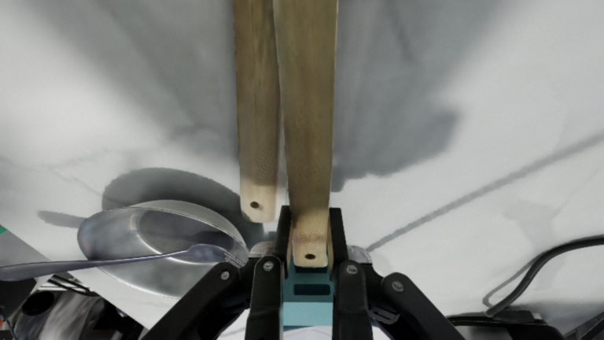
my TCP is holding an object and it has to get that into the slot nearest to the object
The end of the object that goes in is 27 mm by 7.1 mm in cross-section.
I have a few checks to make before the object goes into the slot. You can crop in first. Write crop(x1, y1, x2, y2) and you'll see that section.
crop(210, 160, 360, 310)
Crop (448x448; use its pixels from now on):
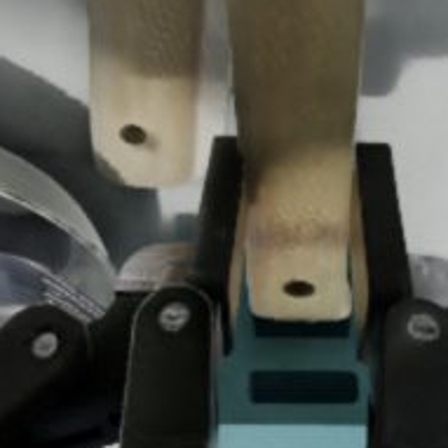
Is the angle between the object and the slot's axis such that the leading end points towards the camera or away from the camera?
away
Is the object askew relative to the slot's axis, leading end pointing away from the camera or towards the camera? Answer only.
away
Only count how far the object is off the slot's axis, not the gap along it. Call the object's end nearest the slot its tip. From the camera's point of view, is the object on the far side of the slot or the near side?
The far side
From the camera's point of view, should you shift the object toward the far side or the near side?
The near side
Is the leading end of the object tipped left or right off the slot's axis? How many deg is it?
right, 0.2°
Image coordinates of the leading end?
(301, 311)
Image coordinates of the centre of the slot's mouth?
(301, 323)
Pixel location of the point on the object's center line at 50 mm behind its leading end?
(300, 205)
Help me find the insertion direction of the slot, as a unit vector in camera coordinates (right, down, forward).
[0.02, 0.80, 0.60]
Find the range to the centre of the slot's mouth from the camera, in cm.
19.6 cm
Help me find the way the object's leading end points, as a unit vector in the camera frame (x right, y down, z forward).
[0.03, 0.76, 0.65]
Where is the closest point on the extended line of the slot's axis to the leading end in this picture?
(302, 317)
